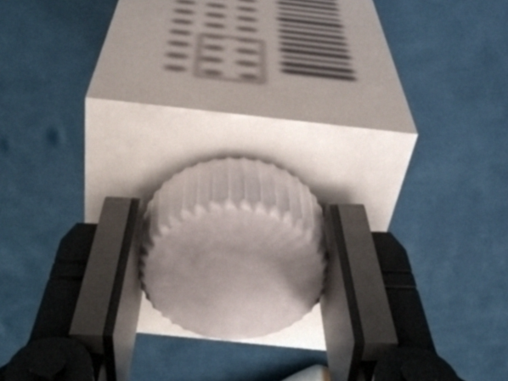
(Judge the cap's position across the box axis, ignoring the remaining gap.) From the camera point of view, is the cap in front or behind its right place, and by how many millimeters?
In front, 5 mm
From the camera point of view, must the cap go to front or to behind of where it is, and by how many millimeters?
To behind, 5 mm
